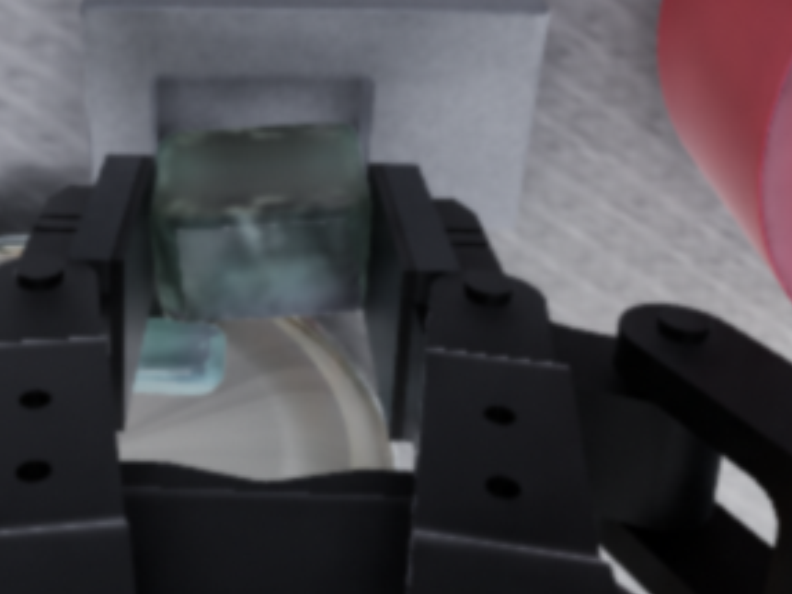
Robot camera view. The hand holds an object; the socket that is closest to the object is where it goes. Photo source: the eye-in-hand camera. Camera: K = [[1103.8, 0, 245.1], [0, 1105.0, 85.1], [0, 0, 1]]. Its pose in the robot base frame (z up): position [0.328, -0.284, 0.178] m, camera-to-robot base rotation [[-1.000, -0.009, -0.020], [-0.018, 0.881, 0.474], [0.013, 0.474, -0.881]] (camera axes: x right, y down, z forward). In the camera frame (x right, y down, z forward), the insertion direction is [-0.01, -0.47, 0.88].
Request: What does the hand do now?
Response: Twist the object 5 degrees clockwise, as seen from its back end. Then guide it straight in.

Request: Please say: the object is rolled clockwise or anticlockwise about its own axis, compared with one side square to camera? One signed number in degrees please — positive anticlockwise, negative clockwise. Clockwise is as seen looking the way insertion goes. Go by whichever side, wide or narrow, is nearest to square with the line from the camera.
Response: +2

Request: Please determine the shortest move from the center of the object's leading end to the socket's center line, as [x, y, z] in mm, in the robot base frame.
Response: [-0.4, 0.1, 0.0]

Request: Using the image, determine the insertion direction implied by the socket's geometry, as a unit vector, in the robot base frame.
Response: [0.00, 0.00, -1.00]
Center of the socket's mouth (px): (261, 139)
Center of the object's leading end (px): (260, 172)
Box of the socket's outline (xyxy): [149, 73, 376, 200]
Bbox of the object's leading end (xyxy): [164, 116, 352, 225]
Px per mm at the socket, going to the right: 6.0
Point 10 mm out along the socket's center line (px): (262, 171)
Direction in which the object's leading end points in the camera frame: [0.00, -0.47, 0.88]
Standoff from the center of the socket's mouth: 10.3 mm
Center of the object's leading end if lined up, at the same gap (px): (262, 172)
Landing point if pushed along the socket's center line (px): (258, 138)
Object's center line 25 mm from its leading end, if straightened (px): (264, 270)
